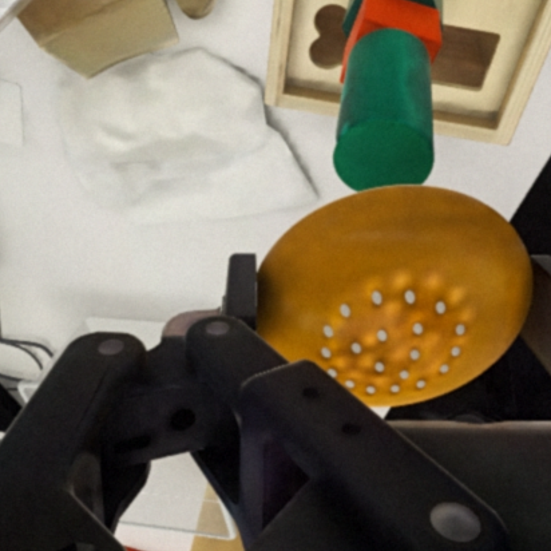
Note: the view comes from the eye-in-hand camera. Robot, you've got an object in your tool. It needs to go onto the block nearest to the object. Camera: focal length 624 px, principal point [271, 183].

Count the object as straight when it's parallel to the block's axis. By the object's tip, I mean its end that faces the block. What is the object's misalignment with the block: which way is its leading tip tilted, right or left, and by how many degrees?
Left, 14 degrees
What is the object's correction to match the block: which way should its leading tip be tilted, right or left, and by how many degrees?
Right, 14 degrees
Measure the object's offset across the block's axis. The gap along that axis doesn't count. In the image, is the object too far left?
No
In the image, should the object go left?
Yes
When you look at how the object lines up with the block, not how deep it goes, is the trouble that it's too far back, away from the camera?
Yes
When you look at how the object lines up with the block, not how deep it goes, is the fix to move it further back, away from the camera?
No
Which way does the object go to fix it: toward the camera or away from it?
Toward the camera, 10.7 mm.
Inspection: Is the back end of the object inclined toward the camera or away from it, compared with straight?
The back end is inclined 3° toward the camera.
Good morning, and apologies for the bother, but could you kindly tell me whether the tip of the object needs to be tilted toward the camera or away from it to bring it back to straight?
Toward
